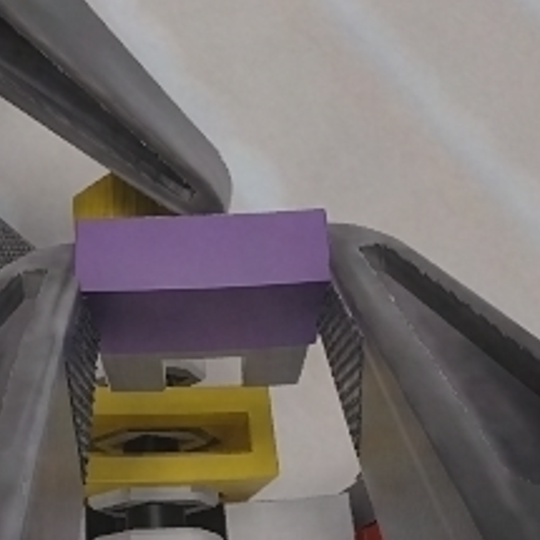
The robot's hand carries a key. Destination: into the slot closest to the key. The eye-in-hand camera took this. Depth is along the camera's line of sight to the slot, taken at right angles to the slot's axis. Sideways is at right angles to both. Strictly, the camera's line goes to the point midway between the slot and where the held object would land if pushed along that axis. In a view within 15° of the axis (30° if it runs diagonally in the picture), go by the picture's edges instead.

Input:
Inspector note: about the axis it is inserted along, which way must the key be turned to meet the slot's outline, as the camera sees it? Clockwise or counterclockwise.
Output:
counterclockwise
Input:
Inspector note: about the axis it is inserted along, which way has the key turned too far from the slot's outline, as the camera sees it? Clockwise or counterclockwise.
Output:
clockwise
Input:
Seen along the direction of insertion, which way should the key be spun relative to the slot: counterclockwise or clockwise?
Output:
It should be spun counterclockwise.
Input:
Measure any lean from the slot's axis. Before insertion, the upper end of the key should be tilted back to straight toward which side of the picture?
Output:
Right
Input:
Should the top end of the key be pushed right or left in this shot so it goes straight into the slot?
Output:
Right.
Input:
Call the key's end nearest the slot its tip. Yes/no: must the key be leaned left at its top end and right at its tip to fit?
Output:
no
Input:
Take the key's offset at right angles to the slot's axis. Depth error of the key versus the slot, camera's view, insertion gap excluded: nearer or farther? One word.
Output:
farther
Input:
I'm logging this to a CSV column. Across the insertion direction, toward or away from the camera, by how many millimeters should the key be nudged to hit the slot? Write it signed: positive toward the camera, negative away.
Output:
4.0
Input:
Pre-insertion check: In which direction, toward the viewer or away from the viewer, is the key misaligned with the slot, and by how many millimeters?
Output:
Away from the viewer, 4.0 mm
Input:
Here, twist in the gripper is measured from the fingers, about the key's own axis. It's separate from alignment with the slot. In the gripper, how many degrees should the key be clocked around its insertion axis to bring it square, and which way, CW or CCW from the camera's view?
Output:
2° CCW
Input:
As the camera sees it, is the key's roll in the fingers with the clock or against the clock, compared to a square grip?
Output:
with the clock
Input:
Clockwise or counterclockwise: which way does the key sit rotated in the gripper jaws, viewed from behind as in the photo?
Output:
Clockwise
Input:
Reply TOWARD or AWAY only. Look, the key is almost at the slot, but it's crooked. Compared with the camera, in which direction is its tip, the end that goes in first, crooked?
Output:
AWAY
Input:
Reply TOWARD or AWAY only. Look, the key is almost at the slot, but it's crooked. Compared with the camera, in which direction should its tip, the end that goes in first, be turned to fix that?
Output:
TOWARD
